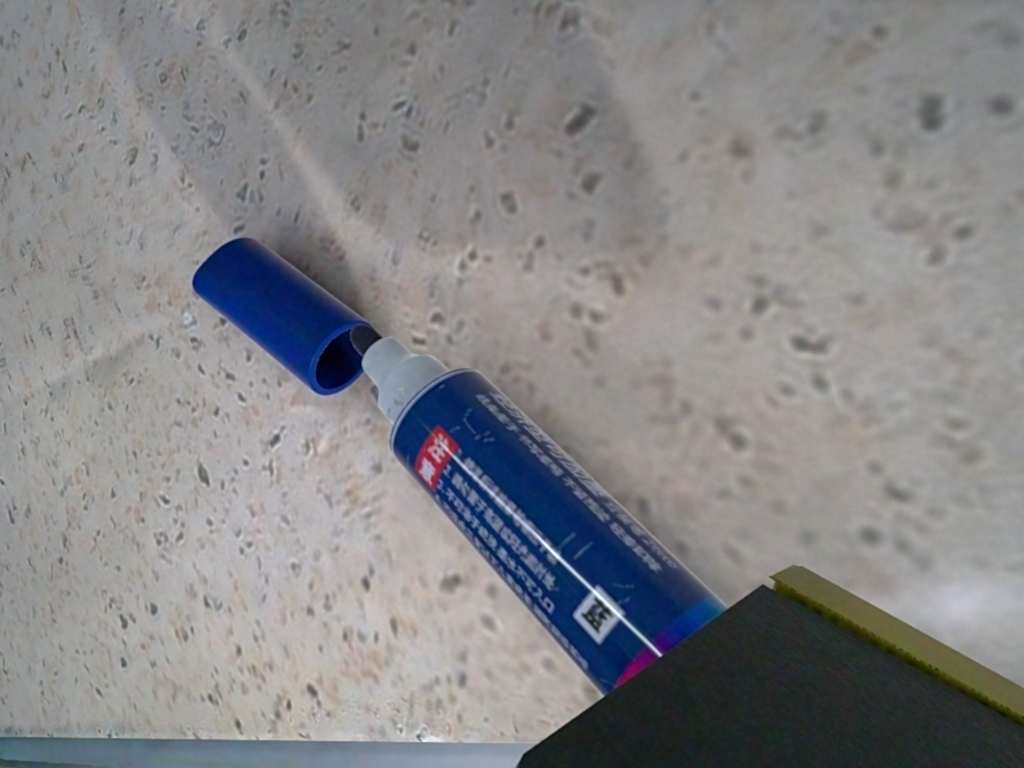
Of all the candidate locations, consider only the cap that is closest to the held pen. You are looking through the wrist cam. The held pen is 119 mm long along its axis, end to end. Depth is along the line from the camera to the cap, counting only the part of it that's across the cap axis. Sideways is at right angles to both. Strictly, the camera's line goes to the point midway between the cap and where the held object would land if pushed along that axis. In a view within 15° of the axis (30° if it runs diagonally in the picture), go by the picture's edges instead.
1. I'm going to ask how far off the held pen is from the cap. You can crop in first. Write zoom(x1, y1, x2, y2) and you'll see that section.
zoom(260, 210, 520, 470)
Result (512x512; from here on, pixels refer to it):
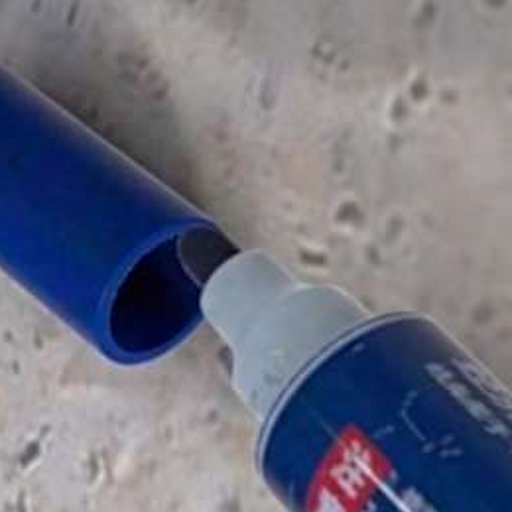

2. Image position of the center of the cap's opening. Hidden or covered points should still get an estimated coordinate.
(165, 293)

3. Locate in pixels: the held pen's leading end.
(186, 233)

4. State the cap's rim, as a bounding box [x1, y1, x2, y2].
[109, 232, 218, 352]

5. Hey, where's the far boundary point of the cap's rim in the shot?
(196, 316)

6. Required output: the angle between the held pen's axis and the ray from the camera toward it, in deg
50.7

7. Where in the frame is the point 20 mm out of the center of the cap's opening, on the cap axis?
(320, 415)

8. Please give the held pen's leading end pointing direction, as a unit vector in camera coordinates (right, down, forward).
[-0.63, -0.60, 0.50]

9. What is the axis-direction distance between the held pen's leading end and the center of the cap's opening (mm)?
3.8

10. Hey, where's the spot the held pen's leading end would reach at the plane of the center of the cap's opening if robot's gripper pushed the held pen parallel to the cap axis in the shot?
(157, 210)

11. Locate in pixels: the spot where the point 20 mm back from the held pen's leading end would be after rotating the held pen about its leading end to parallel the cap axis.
(352, 359)

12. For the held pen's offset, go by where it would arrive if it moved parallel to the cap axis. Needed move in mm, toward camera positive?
-8.6 mm

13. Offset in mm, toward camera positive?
8.6 mm

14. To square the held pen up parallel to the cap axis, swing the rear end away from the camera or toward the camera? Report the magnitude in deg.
4.4 degrees away

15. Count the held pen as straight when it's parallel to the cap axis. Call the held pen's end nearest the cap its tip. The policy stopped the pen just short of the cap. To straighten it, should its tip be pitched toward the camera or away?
Its tip should be pitched toward the camera.

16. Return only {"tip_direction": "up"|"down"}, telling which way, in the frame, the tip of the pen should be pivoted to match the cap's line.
{"tip_direction": "down"}

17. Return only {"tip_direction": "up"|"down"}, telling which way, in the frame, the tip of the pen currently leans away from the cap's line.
{"tip_direction": "up"}

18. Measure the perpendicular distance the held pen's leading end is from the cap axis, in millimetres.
10.1
